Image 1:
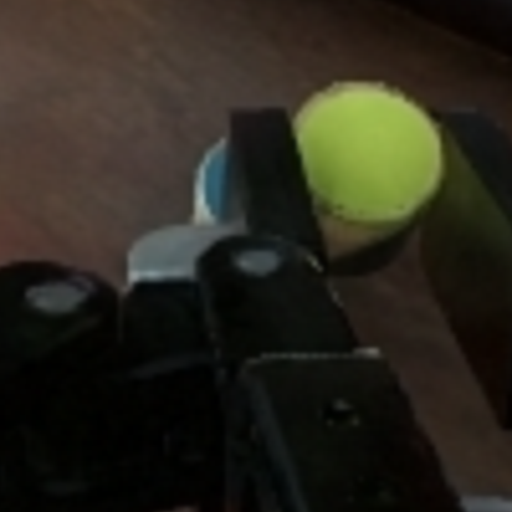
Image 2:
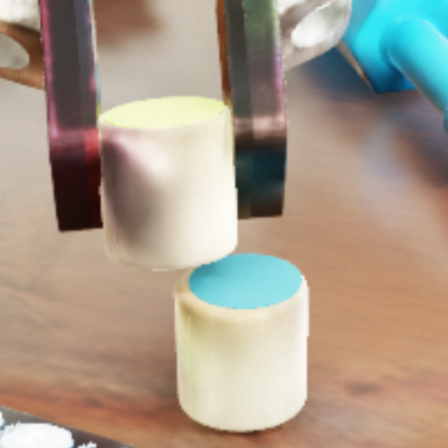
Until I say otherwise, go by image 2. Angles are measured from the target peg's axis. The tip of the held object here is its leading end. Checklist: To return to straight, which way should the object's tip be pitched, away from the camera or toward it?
The tip should be pitched 8.1° away from the camera.
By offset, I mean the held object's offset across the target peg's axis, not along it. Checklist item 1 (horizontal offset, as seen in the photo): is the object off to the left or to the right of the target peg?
Left
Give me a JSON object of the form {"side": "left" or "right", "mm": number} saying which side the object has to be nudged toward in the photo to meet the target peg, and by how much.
{"side": "right", "mm": 9.3}
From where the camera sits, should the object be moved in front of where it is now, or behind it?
in front
